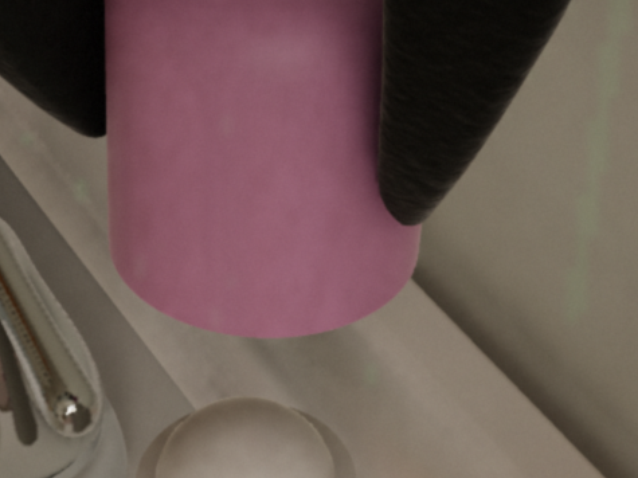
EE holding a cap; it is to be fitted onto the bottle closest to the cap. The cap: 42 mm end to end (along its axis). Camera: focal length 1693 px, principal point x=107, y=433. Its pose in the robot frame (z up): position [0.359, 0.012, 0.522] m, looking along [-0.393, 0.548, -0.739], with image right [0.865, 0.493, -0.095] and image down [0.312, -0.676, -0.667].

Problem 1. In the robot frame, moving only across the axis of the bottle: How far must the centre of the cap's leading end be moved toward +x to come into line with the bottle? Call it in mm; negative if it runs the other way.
-3

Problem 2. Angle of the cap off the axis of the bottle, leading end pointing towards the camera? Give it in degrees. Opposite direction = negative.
4.8

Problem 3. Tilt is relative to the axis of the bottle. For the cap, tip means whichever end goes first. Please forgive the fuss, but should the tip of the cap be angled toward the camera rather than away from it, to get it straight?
No

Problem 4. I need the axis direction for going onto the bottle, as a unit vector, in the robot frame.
[0.00, 0.00, -1.00]

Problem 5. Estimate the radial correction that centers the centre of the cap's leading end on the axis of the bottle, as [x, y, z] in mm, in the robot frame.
[-2.6, -2.7, 0.0]

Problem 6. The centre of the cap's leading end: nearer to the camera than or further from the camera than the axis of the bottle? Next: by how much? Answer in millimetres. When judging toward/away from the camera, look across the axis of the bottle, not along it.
1 mm further

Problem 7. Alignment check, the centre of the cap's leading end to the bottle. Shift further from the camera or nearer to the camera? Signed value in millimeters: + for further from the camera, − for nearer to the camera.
-1

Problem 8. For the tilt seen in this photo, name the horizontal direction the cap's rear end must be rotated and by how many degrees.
Left, 4.0°

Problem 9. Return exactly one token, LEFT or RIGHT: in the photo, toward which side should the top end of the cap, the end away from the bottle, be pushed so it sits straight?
LEFT
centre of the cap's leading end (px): x=262, y=240
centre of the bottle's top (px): x=242, y=426
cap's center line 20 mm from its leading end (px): x=269, y=95
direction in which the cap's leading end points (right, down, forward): [0.02, 0.73, 0.68]
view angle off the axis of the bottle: 42.2°
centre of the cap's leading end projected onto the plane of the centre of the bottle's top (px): x=268, y=418
